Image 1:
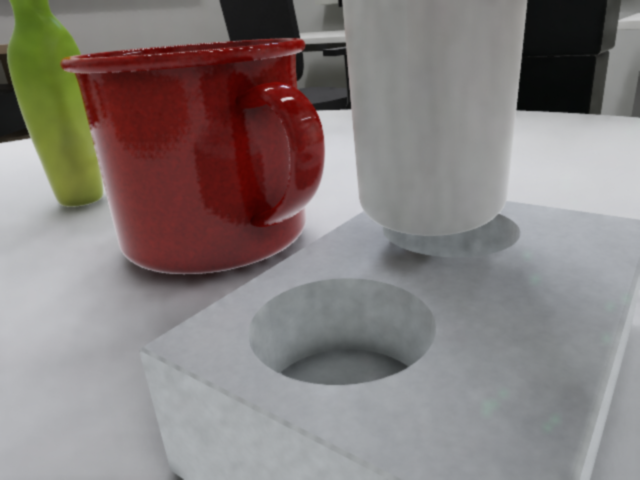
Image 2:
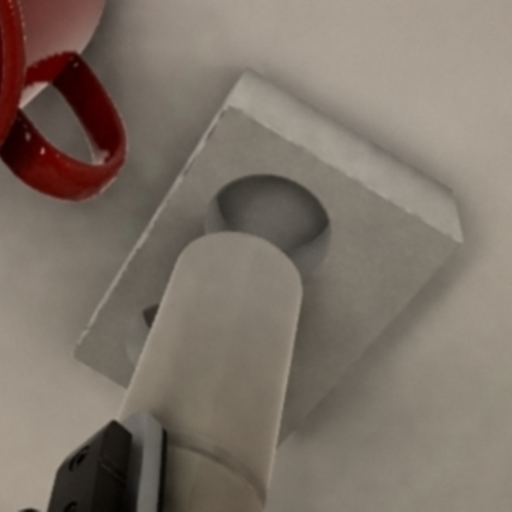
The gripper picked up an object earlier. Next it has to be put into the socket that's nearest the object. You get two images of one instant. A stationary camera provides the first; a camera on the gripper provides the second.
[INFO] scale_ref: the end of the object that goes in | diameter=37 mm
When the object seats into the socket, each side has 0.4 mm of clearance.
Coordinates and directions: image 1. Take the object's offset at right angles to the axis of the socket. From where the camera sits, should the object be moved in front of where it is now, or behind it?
behind
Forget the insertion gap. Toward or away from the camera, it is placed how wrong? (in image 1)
Too much toward the camera
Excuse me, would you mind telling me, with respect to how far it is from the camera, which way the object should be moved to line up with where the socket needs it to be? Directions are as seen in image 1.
Farther from the camera
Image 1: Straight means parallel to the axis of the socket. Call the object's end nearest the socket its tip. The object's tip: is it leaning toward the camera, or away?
away
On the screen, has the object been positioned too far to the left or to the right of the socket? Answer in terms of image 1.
It has been positioned too far to the left.
